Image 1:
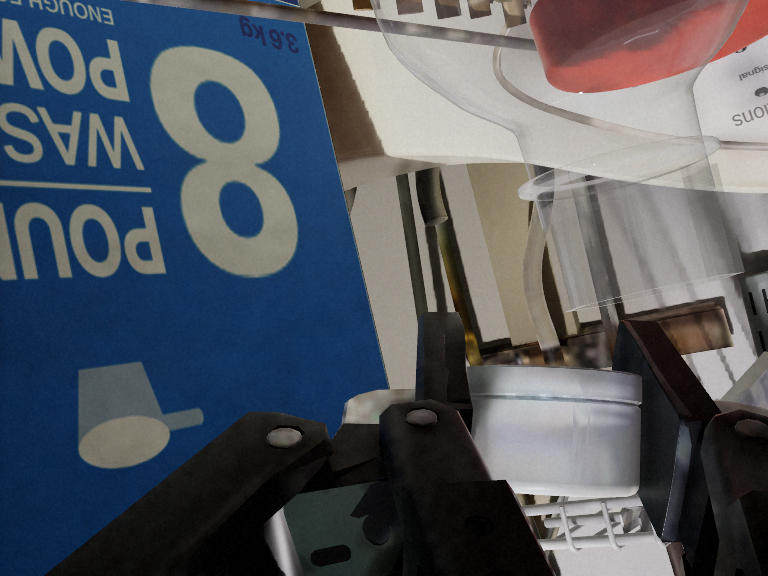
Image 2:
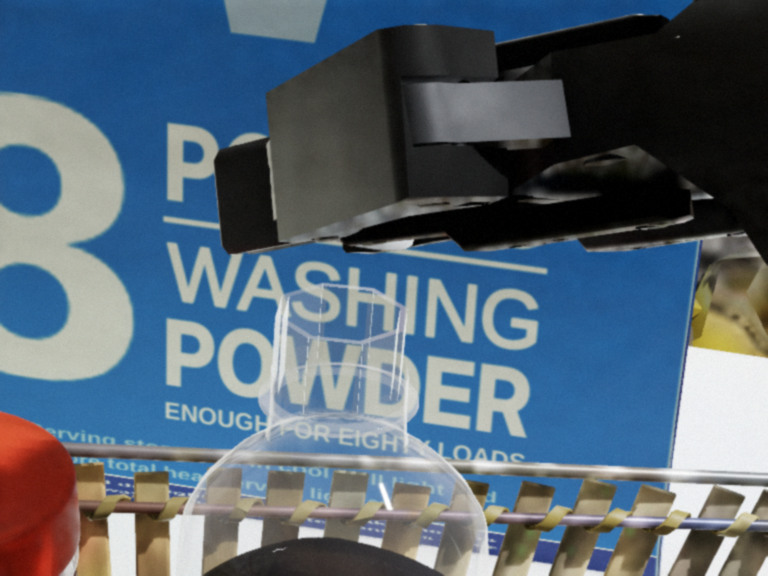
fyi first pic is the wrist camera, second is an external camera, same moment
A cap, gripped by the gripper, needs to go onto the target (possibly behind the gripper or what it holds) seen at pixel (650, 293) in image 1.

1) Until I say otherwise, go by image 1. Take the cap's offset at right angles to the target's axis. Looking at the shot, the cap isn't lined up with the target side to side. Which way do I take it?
Right
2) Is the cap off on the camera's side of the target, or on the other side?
the other side
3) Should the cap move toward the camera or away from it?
toward
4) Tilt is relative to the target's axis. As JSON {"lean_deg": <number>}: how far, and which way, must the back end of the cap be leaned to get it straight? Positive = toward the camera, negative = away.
{"lean_deg": -7}
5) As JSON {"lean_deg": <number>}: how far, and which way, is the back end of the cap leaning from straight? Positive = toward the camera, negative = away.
{"lean_deg": 7}
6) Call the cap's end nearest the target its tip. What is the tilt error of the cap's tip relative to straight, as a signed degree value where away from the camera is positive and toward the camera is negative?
+7°
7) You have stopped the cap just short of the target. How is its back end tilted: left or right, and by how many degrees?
Left, 14°
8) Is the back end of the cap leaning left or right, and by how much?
Left, 14°
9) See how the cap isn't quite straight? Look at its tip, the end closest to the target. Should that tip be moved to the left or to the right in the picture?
Left
